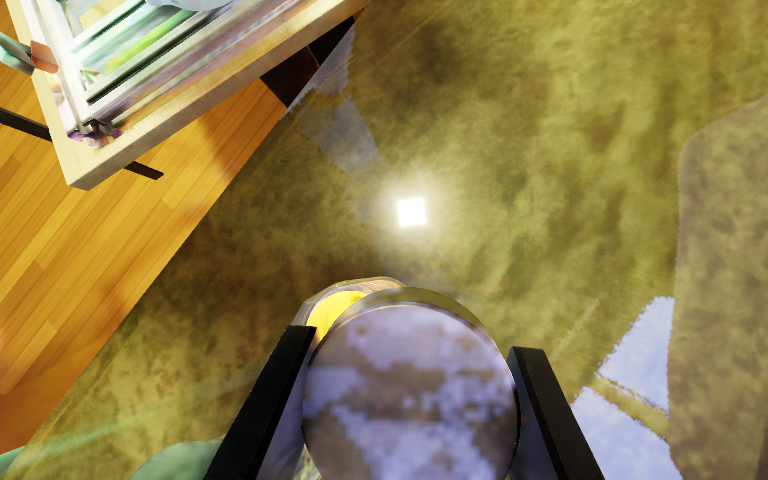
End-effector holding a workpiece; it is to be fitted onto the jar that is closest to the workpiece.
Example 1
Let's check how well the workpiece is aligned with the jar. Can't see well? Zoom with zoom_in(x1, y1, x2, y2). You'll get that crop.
zoom_in(210, 40, 650, 480)
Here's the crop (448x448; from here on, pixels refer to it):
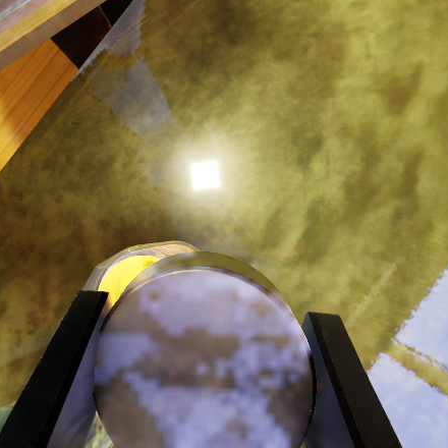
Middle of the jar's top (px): [134, 311]
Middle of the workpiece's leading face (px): [200, 350]
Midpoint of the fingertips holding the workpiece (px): [200, 323]
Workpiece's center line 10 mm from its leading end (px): [198, 371]
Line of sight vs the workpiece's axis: 24 degrees
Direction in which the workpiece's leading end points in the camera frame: [0.13, 0.00, 0.99]
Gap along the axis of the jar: 27.1 mm
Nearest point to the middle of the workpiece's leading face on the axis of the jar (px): [99, 329]
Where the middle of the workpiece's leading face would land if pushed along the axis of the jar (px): [211, 325]

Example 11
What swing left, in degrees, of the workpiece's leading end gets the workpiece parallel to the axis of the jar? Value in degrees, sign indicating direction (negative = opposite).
-4

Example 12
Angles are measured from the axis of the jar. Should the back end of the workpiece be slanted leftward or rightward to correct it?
It should be slanted leftward.

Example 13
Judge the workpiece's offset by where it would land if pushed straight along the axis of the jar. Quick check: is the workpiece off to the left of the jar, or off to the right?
It's off to the right.

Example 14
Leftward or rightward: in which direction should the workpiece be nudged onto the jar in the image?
Leftward

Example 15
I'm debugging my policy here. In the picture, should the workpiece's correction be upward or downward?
Upward

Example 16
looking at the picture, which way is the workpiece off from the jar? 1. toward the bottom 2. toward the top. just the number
1

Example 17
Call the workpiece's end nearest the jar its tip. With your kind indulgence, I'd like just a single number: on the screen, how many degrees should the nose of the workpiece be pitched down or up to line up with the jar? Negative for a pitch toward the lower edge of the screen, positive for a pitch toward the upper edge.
-9°
